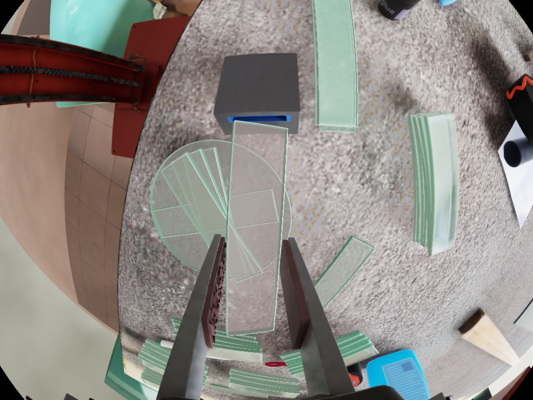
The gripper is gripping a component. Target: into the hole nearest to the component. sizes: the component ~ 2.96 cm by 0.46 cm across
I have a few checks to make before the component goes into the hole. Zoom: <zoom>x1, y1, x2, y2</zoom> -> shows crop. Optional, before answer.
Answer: <zoom>120, 70, 390, 340</zoom>
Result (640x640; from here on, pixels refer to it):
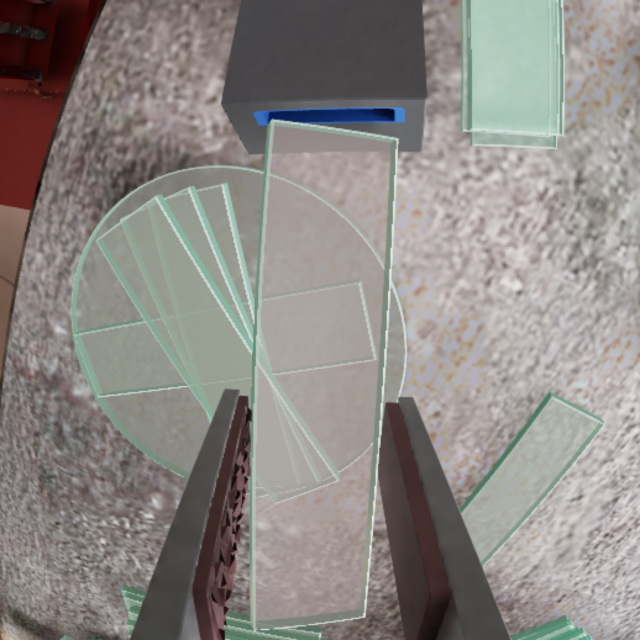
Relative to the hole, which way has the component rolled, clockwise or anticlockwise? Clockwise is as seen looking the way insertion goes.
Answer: Clockwise
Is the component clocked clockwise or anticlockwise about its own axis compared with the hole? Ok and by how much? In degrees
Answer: Clockwise, 24°
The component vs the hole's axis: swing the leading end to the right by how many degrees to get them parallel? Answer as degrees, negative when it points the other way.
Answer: -1
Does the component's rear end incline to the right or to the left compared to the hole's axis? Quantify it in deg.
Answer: Left, 1°
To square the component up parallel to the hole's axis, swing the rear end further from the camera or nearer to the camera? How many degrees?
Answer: Nearer, 14°
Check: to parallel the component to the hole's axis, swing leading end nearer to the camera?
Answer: No
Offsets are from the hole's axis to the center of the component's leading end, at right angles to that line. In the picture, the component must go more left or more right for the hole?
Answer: More left
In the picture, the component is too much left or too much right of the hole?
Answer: Too much right
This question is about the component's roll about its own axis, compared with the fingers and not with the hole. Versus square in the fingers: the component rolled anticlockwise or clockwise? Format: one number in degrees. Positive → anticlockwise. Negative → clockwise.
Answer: -15
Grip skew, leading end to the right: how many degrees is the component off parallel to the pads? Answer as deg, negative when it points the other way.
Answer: 0
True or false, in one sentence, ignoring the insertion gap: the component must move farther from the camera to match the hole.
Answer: True, it must move farther from the camera.
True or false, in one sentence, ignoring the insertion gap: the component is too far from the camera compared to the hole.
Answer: False, it is not too far from the camera.
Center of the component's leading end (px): (334, 130)
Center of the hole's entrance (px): (328, 115)
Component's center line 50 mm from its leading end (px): (321, 353)
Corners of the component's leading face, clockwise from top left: (271, 118), (399, 137), (391, 142), (267, 124)
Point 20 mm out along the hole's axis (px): (324, 192)
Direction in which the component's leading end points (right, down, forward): [0.06, -1.00, -0.04]
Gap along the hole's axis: 5 mm
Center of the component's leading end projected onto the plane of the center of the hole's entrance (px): (335, 111)
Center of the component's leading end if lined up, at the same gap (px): (327, 134)
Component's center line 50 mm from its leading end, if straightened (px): (323, 354)
